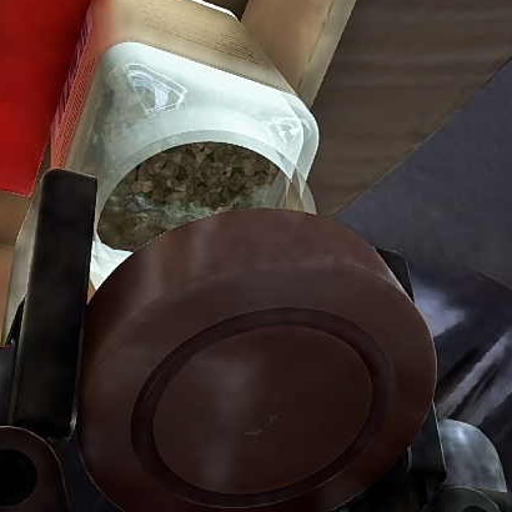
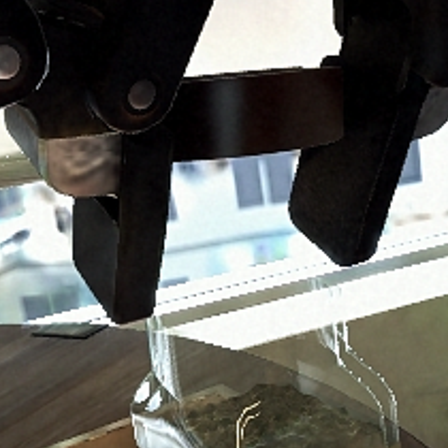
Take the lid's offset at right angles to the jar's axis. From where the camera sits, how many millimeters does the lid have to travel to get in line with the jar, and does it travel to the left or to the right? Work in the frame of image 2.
1 mm, to the left
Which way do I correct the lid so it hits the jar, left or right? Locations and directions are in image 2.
left
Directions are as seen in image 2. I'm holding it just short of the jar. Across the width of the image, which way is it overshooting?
To the right.
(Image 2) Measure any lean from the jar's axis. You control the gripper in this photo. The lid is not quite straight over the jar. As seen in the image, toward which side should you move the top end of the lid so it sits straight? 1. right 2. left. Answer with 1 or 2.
2
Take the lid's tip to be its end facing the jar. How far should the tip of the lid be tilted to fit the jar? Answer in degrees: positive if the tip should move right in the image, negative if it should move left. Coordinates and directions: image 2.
+4°
